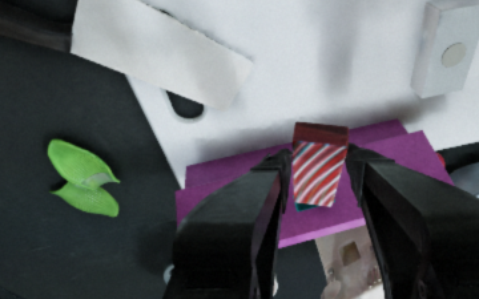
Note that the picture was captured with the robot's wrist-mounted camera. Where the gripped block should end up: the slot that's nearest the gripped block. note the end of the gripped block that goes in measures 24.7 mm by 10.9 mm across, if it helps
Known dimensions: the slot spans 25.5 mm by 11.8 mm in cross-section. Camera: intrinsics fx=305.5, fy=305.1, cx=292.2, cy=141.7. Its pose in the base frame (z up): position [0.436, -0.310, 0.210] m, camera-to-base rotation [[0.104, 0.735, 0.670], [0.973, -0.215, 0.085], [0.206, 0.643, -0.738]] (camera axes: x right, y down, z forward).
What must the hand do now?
Turn the gripped block 22.3° counterclockwise, as seen from its tail end. Move the gripped block 5.1 mm farther from the camera. Then guide it straight in.
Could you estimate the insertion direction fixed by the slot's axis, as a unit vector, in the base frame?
[0.96, 0.00, -0.29]
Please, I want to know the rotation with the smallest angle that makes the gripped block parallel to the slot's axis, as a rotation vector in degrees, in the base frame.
[0, 0, 1]
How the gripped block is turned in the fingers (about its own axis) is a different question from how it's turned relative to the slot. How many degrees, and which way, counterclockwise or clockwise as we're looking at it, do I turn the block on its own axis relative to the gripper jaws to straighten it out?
8.8 degrees counterclockwise
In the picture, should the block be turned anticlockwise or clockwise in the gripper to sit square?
anticlockwise
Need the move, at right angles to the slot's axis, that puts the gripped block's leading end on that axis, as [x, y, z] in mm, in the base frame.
[-1.4, 1.8, -4.6]
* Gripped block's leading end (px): (313, 196)
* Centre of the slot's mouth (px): (313, 198)
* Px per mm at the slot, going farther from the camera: 1.3
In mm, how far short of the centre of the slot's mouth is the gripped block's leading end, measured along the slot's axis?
Unclear at this size: about 8 to 31 mm. A closer look would settle it.
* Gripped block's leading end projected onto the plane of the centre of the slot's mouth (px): (313, 205)
